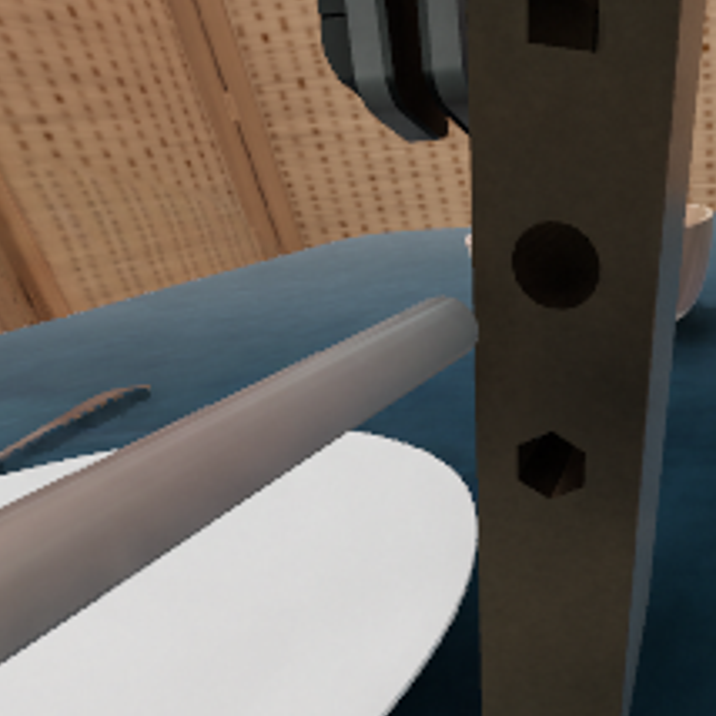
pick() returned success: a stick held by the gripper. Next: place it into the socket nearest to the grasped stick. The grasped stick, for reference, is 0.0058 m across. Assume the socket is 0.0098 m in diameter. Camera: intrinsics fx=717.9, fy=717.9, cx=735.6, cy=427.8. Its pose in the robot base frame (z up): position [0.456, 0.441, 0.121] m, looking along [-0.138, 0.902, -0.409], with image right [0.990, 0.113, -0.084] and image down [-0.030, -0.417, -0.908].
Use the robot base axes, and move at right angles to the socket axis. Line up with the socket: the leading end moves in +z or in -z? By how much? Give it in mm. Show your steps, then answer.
Move right ≈ 7.0 mm, along [0.99, 0.12, -0.08]
Move down in the image ≈ -2.6 mm, along [-0.08, -0.01, -1.00]
z: 7.0 × -0.08 + -2.6 × -1.0 = 2.0 mm
Answer: +z, 2.0 mm
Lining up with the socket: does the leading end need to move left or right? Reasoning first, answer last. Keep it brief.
Leading end at (452, 324), socket at (556, 266)
Gap along the axis ≈ 14.1 mm
Pushed straight in, it lands at (496, 289)
Its miss has a component of 62.2 px left
Scale that way ≈ 8.89 px/mm
Offset = 62.2 / 8.89 = 7.0 mm
Answer: right
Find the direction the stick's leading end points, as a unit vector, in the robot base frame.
[0.01, 1.00, -0.01]
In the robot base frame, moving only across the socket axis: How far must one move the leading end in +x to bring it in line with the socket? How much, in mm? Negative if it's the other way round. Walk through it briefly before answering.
Move right ≈ 7.0 mm, along [0.99, 0.12, -0.08]
Move down in the image ≈ -2.6 mm, along [-0.08, -0.01, -1.00]
x: 7.0 × 0.99 + -2.6 × -0.08 = 7.1 mm
Answer: 7.1
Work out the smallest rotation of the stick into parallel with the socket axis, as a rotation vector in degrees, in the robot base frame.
[1, 0, 7]
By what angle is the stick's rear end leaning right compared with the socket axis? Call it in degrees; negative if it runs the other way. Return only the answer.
-7
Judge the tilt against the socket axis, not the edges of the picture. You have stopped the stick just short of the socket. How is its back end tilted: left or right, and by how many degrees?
Left, 7°
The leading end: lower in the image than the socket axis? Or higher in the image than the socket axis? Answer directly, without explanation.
lower
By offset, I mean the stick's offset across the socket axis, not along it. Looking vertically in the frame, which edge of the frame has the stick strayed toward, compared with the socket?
The bottom edge
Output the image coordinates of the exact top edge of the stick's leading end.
(447, 293)
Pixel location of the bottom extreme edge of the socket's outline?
(560, 309)
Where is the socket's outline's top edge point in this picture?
(551, 220)
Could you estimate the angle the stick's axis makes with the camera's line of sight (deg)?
32°
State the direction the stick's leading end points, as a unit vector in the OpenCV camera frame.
[0.12, -0.41, 0.90]
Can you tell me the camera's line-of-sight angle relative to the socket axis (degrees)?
18°
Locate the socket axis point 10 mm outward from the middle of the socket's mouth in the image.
(533, 287)
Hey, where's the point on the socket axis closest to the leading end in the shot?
(522, 297)
